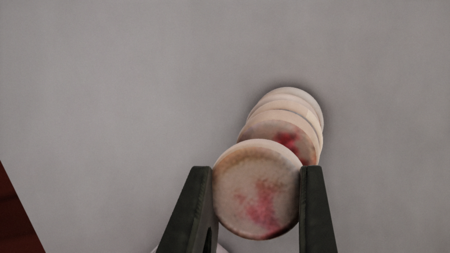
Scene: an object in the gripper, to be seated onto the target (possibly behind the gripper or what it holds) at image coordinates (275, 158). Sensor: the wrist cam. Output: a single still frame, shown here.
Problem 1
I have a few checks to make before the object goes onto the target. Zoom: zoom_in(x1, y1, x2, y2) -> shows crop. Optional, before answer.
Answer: zoom_in(170, 63, 360, 253)
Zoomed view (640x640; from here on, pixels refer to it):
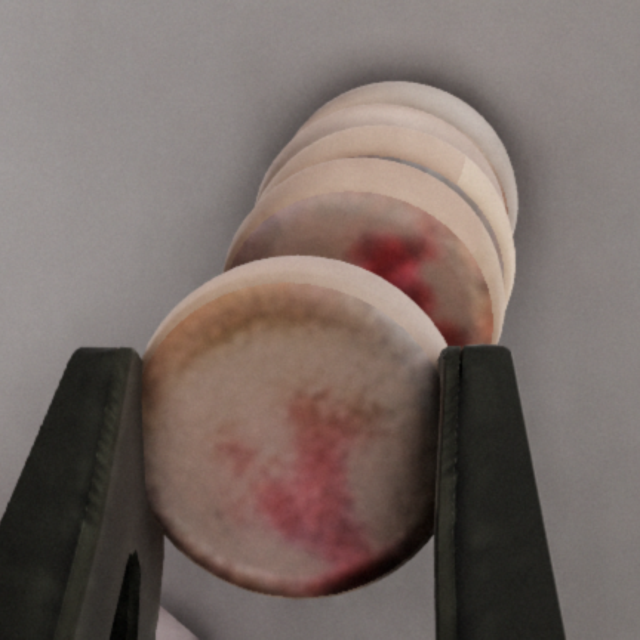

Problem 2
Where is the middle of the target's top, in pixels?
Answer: (354,321)

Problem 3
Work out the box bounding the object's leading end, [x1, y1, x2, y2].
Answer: [147, 253, 463, 558]

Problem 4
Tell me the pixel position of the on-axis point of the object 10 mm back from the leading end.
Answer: (290,444)

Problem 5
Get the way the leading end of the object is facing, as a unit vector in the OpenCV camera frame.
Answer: [0.17, -0.17, 0.97]

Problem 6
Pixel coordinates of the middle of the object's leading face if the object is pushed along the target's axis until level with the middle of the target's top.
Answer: (333,310)

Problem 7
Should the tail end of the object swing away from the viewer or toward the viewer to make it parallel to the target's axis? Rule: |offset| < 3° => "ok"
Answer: Away

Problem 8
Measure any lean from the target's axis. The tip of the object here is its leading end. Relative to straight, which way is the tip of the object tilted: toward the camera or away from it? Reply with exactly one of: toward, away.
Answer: away
